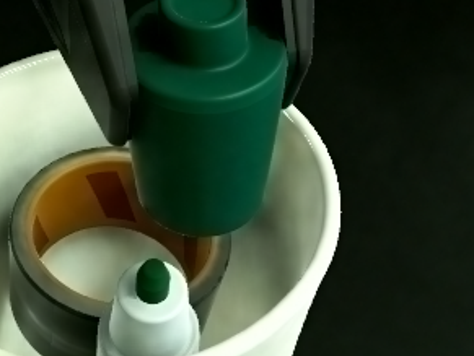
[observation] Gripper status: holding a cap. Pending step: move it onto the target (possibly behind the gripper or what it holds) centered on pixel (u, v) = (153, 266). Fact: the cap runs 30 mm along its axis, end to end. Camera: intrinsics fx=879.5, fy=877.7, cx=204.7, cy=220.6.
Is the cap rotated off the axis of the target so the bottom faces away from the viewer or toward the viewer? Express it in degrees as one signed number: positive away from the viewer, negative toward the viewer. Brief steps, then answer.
Bottom at (200, 189)
20 mm back along its center line: (204, 73)
If it were straight, that would be at (207, 75)
The difference has a component of 1.7 px away from the viewer
At about 5.86 px/mm, that's 1.7 / 5.86 = 0.3 mm
Its back end leans asin(0.3 / 20) = 1° that way, so its bottom points toward the viewer
Final answer: -1
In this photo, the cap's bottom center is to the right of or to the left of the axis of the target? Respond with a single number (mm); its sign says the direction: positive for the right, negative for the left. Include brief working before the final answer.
Bottom at (200, 189), target at (153, 266)
Gap along the axis ≈ 17.8 mm
Pushed straight on, it lands at (196, 267)
Its miss has a component of 42.6 px to the right
Scale that way ≈ 6.75 px/mm
Offset = 42.6 / 6.75 = 6.3 mm
Final answer: +6.3
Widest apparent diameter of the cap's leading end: 128 px
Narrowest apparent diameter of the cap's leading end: 96 px
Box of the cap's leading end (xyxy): [136, 142, 264, 239]
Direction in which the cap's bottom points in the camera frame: [-0.03, 0.64, 0.77]
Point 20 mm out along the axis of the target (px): (153, 176)
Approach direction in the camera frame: [-0.04, 0.63, 0.78]
